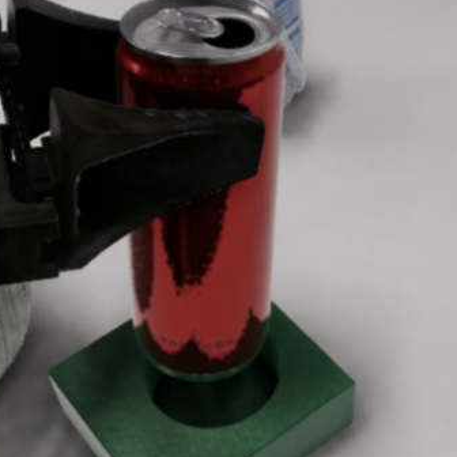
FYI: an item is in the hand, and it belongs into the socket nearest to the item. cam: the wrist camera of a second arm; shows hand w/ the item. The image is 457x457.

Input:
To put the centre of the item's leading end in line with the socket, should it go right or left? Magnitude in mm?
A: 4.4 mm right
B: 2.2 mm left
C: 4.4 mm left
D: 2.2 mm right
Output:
D

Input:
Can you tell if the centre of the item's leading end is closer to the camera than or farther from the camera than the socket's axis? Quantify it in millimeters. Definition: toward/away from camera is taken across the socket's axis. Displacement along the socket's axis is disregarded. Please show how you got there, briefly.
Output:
Bottom at (201, 337), socket at (211, 368)
Gap along the axis ≈ 5.9 mm
Pushed straight in, it lands at (202, 345)
Its miss has a component of 24.1 px farther from the camera
Scale that way ≈ 1.89 px/mm
Offset = 24.1 / 1.89 = 12.8 mm
Answer: 12.8 mm farther

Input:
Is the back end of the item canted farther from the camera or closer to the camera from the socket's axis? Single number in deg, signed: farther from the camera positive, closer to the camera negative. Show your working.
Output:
Bottom at (201, 337)
50 mm back along its center line: (200, 248)
If it were straight, that would be at (188, 262)
The difference has a component of 13.7 px farther from the camera
At about 1.91 px/mm, that's 13.7 / 1.91 = 7.2 mm
Its back end leans asin(7.2 / 50) = 8° that way, so its bottom points closer to the camera
Answer: +8

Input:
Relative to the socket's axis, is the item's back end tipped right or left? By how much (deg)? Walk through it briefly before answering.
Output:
Bottom at (201, 337)
50 mm back along its center line: (200, 248)
If it were straight, that would be at (188, 262)
The difference has a component of 13.8 px right
At about 2.55 px/mm, that's 13.8 / 2.55 = 5.4 mm
Its back end leans asin(5.4 / 50) = 6° that way, so its bottom points left
Answer: 6° right
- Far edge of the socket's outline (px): (202, 314)
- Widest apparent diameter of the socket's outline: 137 px
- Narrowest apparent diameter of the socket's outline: 113 px
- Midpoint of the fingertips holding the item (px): (228, 99)
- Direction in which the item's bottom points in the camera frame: [-0.06, 0.73, 0.68]
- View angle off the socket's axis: 34°
